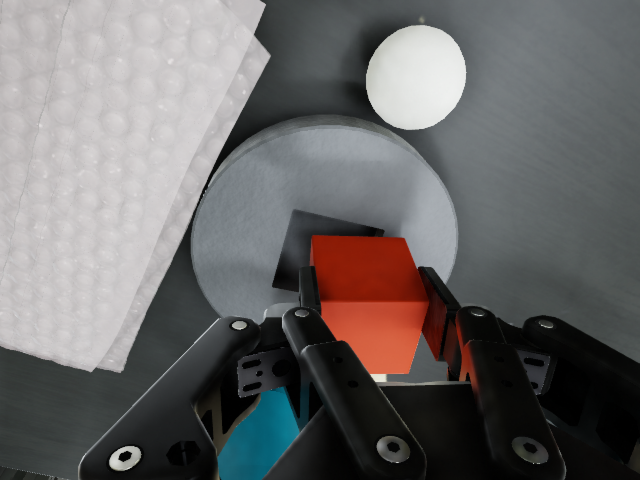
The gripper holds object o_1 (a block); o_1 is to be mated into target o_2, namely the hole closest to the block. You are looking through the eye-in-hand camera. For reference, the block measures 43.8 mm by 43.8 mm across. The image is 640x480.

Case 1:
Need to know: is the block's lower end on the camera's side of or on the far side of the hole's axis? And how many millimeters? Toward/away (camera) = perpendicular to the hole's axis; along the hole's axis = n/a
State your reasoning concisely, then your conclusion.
Leading end at [353, 272], hole at [326, 259]
Gap along the axis ≈ 4.6 mm
Pushed straight in, it lands at [352, 266]
Its miss has a component of 11.9 px away from the camera
Scale that way ≈ 1.68 px/mm
Offset = 11.9 / 1.68 = 7.1 mm
=> far side, 7.1 mm
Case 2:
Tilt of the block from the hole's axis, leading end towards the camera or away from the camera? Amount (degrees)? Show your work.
Leading end at [353, 272]
30 mm back along its center line: [361, 316]
If it were straight, that would be at [362, 311]
The difference has a component of 5.2 px away from the camera
At about 1.79 px/mm, that's 5.2 / 1.79 = 2.9 mm
Its rear end leans asin(2.9 / 30) = 6° that way, so its leading end points towards the camera
=> towards, 6°
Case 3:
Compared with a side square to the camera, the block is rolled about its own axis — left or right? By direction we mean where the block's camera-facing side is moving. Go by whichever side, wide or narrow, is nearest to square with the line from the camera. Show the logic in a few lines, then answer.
Across its leading end, its midline runs from [309, 271] to [396, 272]
Square to the camera, that would run from [309, 280] to [397, 263]
So it's rolled about 15° right
=> right
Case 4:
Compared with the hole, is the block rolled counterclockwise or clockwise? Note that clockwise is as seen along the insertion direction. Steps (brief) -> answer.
Across its leading end, its midline runs from [309, 271] to [396, 272]
Matched to the hole, that would run from [310, 264] to [394, 279]
So it's rolled about 12° counterclockwise
=> counterclockwise
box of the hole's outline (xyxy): [271, 208, 385, 303]
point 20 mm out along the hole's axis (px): [329, 283]
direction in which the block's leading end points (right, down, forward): [-0.06, -0.57, 0.82]
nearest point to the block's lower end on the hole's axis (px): [327, 264]
